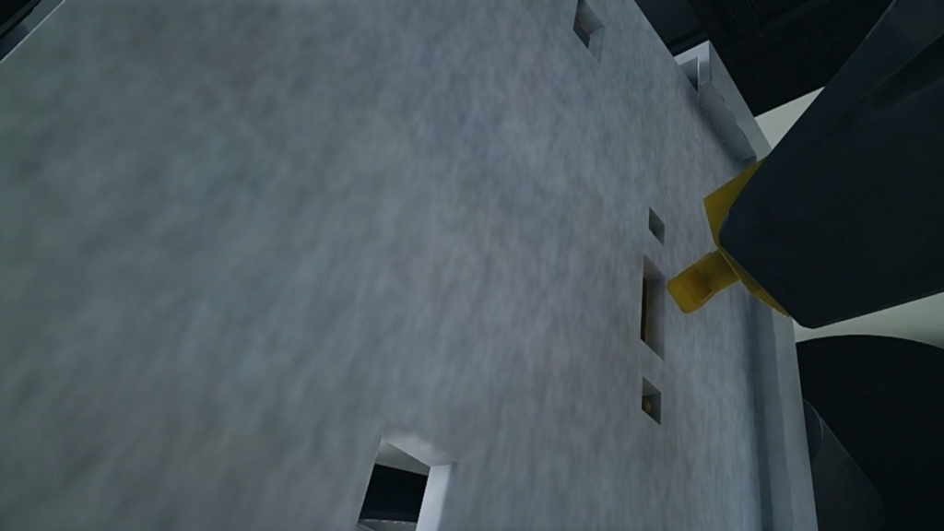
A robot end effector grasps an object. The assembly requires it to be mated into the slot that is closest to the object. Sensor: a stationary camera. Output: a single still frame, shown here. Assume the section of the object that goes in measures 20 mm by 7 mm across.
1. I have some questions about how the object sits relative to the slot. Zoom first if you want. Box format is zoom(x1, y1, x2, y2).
zoom(550, 170, 750, 370)
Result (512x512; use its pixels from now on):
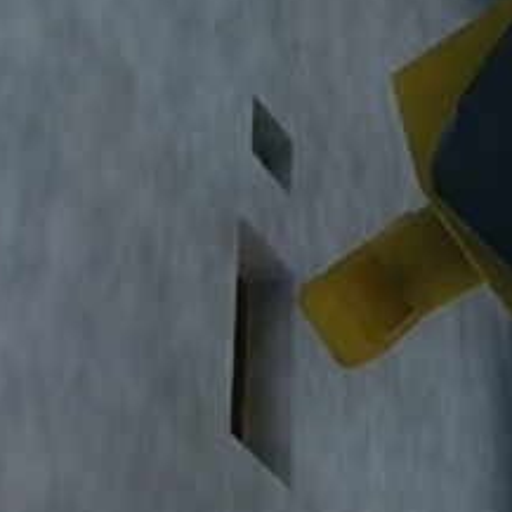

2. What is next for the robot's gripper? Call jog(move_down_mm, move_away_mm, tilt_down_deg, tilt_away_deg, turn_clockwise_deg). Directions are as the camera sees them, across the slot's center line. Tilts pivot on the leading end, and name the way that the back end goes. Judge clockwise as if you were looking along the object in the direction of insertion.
jog(1.6, 9.5, 13, 5, -41)

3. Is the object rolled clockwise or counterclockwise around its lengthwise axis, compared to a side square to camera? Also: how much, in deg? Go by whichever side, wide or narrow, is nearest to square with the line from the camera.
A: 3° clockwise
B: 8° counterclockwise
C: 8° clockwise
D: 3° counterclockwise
D

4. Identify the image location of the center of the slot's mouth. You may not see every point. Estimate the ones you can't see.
(266, 347)

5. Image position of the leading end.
(359, 299)

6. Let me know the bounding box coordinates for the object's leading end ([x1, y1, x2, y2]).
[283, 230, 427, 378]

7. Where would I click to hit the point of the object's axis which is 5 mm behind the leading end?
(414, 267)

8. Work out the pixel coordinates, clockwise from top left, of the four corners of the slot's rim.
(243, 220), (294, 275), (290, 482), (234, 428)

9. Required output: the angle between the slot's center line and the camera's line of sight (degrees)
66°

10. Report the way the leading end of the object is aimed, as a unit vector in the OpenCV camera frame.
[-0.60, 0.49, 0.63]

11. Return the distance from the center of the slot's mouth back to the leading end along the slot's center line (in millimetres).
12.7 mm

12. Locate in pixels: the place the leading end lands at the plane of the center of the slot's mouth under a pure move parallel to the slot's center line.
(212, 342)
